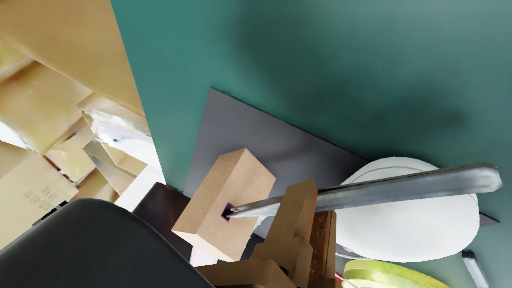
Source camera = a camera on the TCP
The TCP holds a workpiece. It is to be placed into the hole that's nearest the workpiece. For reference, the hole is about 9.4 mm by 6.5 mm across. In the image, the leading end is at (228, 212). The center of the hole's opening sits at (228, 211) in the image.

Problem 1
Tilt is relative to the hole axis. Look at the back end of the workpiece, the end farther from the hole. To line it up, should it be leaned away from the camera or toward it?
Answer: Toward it
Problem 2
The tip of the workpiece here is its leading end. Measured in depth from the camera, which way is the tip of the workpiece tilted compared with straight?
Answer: Toward the camera
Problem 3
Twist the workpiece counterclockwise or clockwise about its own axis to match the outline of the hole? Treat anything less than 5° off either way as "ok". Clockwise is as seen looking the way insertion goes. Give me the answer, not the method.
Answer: Counterclockwise
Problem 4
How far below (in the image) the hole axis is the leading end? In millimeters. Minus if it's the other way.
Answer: +0.5
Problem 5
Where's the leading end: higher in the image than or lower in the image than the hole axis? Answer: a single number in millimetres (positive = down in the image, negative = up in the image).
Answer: +0.5
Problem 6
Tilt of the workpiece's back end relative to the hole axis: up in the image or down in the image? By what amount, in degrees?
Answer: Up, 6°
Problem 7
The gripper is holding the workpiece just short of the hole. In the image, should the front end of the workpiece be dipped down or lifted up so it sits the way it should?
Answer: up
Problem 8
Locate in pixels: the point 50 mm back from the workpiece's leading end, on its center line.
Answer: (288, 204)
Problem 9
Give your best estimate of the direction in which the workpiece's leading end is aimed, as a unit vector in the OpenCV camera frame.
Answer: [-0.70, 0.27, 0.66]
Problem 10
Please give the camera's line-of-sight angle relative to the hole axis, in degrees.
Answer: 35°
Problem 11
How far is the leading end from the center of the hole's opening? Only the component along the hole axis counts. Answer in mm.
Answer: 0.5 mm
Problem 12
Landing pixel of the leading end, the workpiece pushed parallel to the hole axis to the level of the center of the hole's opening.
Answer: (228, 212)
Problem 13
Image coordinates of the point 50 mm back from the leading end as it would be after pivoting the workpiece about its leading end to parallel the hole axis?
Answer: (285, 213)
